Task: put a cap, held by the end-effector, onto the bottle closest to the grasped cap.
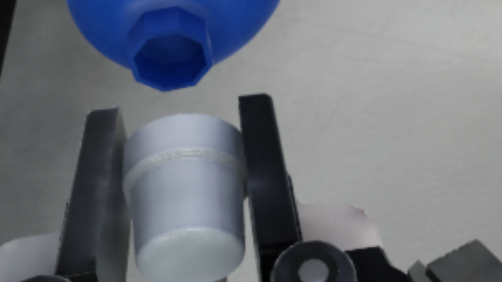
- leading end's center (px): (185, 153)
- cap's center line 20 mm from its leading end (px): (191, 243)
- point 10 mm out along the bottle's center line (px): (171, 92)
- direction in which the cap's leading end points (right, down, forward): [-0.15, -0.65, 0.75]
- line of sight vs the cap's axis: 52 deg
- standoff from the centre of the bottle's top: 27.1 mm
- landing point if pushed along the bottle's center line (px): (180, 61)
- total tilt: 2 deg
